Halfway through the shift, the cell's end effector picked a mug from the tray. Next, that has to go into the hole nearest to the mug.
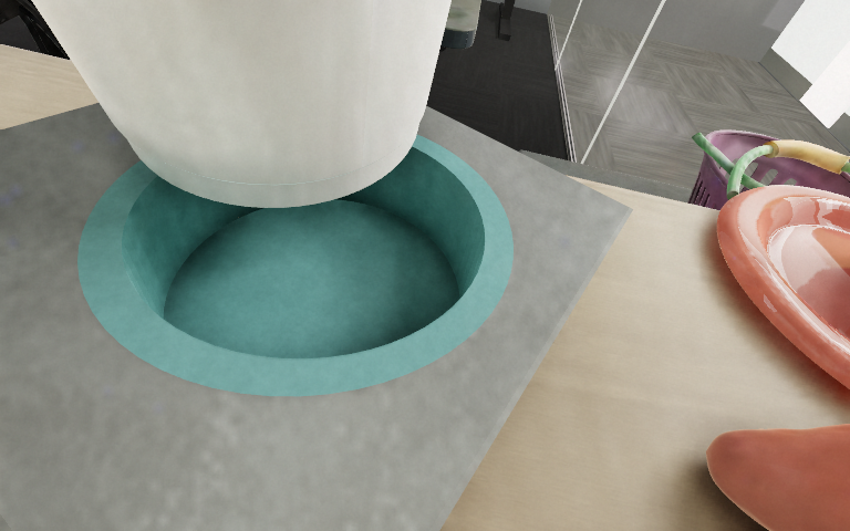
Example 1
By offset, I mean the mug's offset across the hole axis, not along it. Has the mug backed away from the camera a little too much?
Yes

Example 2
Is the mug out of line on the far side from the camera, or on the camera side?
On the far side from the camera, 31 mm.

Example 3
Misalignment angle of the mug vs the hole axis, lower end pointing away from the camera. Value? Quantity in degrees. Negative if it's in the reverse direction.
9.4

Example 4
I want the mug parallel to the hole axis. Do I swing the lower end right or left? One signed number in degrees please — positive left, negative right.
2.2

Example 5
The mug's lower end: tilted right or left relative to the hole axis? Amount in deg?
right, 2.2°

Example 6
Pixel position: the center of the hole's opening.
[320, 212]

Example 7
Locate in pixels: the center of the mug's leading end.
[283, 104]

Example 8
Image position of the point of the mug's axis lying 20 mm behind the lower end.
[270, 17]

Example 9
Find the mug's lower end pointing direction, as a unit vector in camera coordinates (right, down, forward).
[-0.15, 0.54, 0.83]

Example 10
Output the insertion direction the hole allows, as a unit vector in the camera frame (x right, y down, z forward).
[-0.16, 0.67, 0.73]

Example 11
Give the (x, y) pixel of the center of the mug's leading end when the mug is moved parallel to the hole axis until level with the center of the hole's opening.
[285, 131]
